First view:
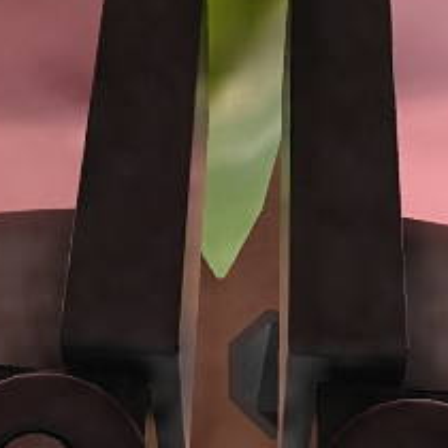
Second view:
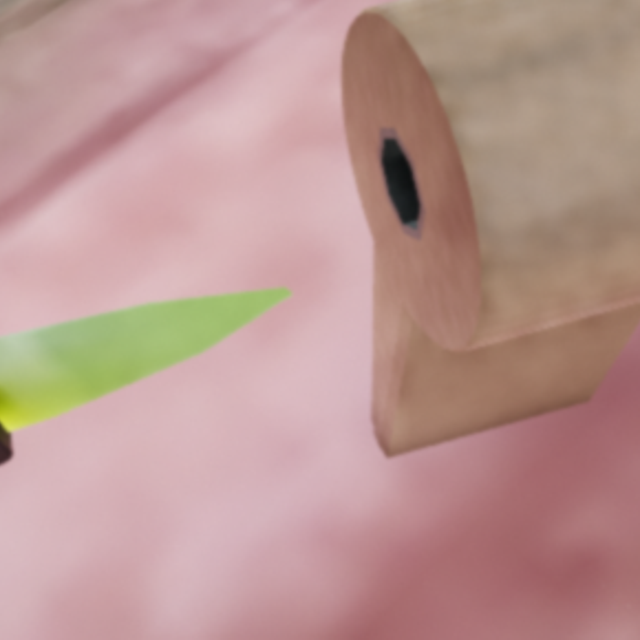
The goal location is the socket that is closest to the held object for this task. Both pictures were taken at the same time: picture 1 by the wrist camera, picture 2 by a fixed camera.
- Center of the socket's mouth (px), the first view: (291, 373)
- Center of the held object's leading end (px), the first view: (219, 274)
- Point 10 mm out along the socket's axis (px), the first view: (299, 337)
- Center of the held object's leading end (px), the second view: (291, 290)
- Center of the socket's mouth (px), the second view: (400, 183)
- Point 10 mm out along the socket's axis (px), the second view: (322, 205)
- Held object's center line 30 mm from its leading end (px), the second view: (54, 365)
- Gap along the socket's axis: 16.9 mm
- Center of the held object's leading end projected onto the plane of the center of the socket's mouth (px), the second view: (425, 253)
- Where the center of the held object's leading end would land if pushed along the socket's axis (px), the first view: (213, 339)
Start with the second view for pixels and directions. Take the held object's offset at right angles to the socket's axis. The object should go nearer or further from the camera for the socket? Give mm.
Further, 1.9 mm.
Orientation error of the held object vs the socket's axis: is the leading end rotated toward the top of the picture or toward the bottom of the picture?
Up
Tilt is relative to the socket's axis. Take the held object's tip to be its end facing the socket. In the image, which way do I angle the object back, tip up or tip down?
Tip down
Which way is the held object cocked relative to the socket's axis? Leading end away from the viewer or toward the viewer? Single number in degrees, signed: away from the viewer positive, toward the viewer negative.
-1
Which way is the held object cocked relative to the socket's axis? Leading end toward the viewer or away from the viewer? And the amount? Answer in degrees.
Toward, 1 deg
